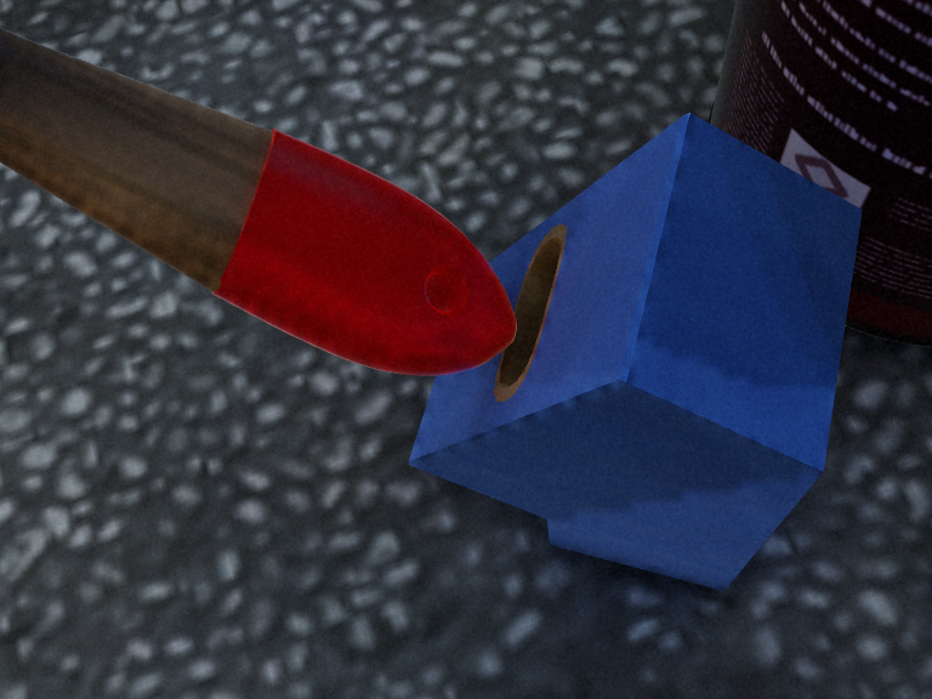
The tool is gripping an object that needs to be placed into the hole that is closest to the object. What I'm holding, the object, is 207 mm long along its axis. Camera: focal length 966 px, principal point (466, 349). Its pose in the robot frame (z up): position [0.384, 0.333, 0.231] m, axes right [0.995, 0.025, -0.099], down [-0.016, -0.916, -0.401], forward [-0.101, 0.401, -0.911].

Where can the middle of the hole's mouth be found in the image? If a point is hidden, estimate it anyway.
(530, 310)
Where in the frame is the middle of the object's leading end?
(509, 337)
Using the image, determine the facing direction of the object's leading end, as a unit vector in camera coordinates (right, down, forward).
[0.81, 0.37, 0.46]
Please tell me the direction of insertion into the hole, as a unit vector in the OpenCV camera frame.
[0.88, 0.39, 0.29]
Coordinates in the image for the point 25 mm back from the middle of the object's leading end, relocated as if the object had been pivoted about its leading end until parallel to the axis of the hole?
(371, 275)
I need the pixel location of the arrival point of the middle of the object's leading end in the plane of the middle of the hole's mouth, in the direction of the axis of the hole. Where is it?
(513, 339)
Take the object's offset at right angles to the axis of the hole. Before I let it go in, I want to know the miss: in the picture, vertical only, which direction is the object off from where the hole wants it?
Down
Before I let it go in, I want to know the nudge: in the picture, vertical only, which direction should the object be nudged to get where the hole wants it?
Up
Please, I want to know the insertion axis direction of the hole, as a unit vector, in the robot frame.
[0.84, -0.21, -0.50]
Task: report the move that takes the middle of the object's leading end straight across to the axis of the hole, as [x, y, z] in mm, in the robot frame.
[2.8, 3.6, 3.1]
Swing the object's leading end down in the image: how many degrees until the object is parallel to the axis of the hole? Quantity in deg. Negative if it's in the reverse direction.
-1
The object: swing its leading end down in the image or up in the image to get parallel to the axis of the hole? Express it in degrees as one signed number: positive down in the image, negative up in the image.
-1
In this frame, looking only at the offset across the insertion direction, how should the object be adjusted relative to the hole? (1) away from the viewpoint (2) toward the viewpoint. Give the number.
2
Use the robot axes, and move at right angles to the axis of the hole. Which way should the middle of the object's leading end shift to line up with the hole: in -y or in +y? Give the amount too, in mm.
3.6 mm +y
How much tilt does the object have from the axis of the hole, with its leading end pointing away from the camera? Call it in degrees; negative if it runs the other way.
10
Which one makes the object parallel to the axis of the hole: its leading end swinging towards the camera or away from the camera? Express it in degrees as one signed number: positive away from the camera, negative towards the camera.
-10
